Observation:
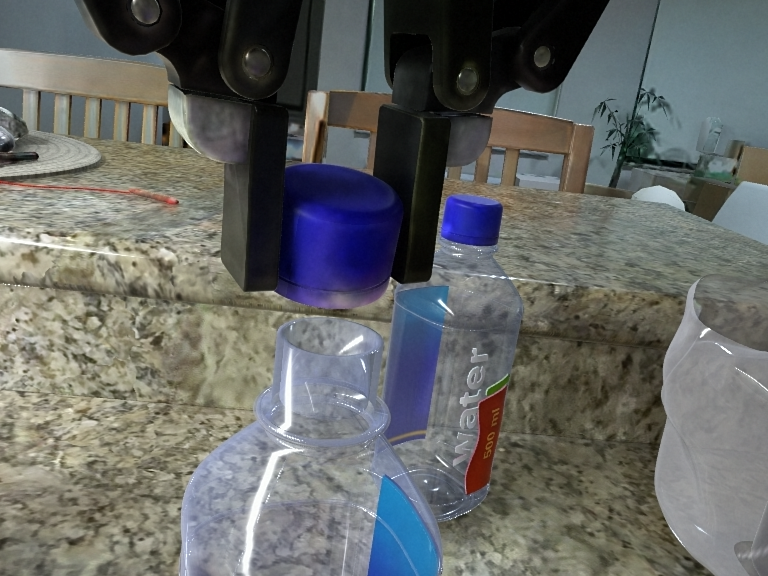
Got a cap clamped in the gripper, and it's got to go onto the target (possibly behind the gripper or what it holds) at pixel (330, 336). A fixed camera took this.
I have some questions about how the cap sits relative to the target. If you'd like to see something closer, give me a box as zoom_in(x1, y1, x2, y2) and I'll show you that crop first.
zoom_in(140, 120, 450, 430)
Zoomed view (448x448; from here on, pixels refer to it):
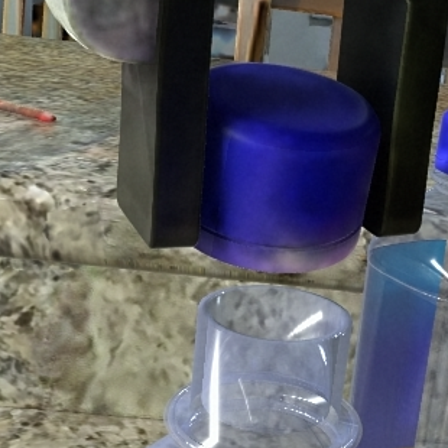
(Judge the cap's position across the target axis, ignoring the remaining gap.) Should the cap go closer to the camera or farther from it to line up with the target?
Closer
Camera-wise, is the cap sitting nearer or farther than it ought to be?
farther
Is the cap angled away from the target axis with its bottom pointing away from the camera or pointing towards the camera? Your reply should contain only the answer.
away
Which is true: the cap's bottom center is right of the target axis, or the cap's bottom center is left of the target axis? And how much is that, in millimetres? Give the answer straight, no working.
3.4 mm left
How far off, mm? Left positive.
3.4 mm
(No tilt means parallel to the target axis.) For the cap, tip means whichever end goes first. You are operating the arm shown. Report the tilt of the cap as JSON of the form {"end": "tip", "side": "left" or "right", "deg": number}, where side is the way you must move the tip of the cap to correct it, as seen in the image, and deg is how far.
{"end": "tip", "side": "right", "deg": 4}
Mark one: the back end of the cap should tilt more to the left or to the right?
left
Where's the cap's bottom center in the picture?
[264, 220]
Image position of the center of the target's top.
[275, 312]
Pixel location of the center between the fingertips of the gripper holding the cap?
[270, 222]
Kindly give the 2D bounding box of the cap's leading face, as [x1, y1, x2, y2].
[165, 173, 358, 274]
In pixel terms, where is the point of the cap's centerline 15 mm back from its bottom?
[278, 135]
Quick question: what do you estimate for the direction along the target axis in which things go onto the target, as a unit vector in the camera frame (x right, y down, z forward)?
[-0.12, 0.95, 0.30]
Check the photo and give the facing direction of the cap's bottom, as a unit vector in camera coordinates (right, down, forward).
[-0.20, 0.84, 0.50]
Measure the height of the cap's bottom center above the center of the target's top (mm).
15.1
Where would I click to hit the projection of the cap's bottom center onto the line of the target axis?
[285, 224]
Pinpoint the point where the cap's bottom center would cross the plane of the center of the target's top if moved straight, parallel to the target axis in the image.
[255, 307]
